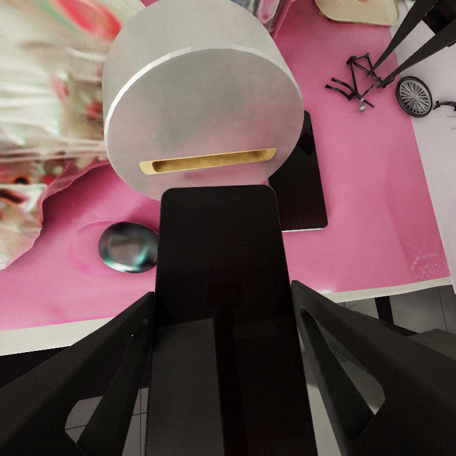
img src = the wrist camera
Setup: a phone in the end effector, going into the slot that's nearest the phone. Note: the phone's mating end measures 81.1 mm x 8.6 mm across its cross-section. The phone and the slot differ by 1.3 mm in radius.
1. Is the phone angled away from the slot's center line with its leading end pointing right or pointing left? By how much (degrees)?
11° right
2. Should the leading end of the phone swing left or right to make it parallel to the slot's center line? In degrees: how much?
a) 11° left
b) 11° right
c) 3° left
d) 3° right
a
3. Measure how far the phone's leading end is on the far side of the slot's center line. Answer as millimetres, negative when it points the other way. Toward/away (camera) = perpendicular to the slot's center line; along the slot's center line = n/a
+7.0
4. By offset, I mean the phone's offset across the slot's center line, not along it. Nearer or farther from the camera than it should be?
farther
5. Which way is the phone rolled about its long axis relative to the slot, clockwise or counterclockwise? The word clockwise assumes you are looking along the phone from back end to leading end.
counterclockwise
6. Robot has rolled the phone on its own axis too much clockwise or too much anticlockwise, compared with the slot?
anticlockwise
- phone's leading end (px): (219, 187)
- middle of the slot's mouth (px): (213, 160)
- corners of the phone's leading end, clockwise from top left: (167, 186), (269, 183), (266, 188), (170, 192)
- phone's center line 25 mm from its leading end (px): (220, 219)
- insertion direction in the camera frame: [-0.25, -0.92, 0.31]
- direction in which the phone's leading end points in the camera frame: [-0.06, -0.95, 0.32]
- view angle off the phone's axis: 59°
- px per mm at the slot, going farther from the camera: 0.9
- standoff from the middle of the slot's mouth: 18.6 mm
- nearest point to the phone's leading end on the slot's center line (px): (219, 182)
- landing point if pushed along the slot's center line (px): (213, 167)
